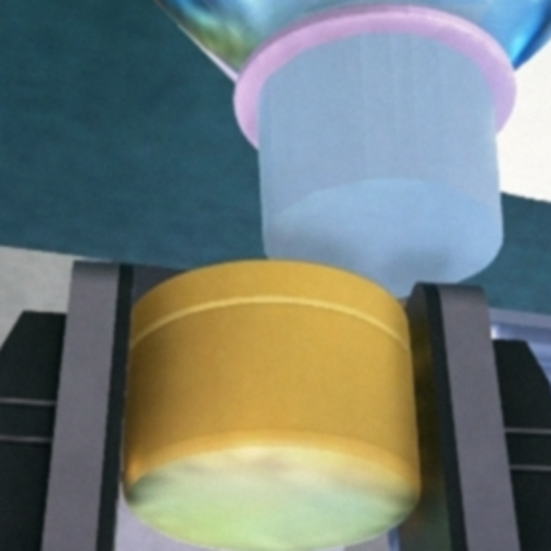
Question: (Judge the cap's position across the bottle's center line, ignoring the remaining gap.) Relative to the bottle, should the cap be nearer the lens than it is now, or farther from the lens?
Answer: Nearer
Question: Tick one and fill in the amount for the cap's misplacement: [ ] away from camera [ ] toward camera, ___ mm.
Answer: Away from camera, 4.2 mm
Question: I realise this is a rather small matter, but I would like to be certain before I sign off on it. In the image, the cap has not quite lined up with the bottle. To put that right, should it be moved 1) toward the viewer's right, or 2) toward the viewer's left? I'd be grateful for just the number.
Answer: 1
